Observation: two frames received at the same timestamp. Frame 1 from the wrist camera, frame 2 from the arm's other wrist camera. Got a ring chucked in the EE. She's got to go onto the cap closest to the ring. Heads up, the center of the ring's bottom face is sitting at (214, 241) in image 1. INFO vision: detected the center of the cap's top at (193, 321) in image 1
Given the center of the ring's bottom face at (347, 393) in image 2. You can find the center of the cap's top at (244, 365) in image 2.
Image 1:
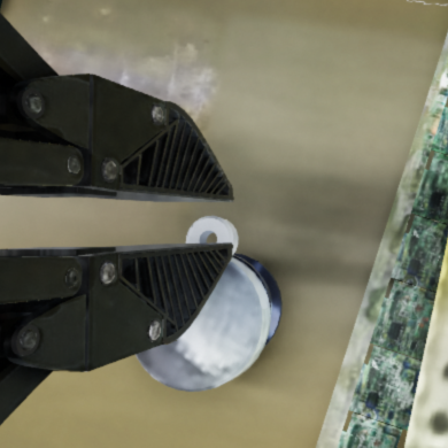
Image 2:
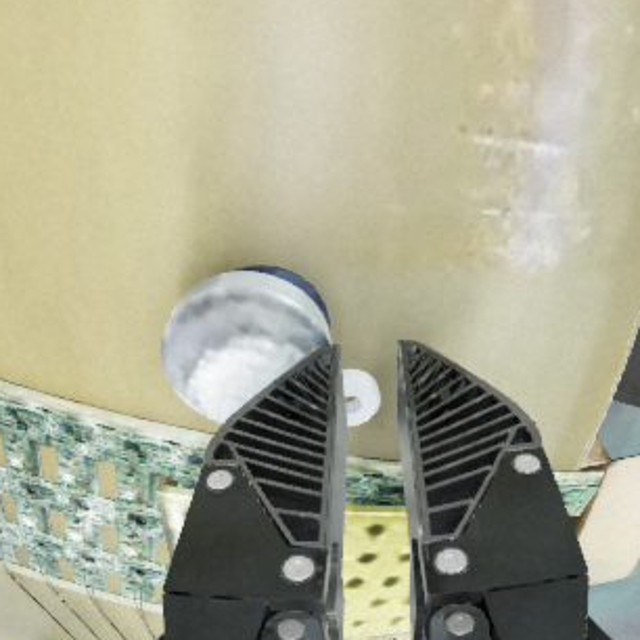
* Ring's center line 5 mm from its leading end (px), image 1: (208, 239)
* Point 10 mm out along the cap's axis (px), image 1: (178, 323)
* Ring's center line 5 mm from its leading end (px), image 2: (350, 405)
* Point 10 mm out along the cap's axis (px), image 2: (240, 387)
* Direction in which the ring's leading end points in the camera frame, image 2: [-0.06, -0.33, 0.94]
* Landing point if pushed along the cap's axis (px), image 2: (346, 383)
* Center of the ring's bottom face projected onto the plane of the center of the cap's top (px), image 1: (220, 241)
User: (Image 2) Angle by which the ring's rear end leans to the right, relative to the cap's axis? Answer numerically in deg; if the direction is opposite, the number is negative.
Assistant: +3
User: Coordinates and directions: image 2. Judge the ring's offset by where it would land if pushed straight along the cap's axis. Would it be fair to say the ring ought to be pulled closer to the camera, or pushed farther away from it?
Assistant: pulled
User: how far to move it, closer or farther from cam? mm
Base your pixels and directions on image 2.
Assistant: closer, 4.6 mm
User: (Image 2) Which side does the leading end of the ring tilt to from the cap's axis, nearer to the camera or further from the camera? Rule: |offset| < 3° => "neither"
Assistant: neither
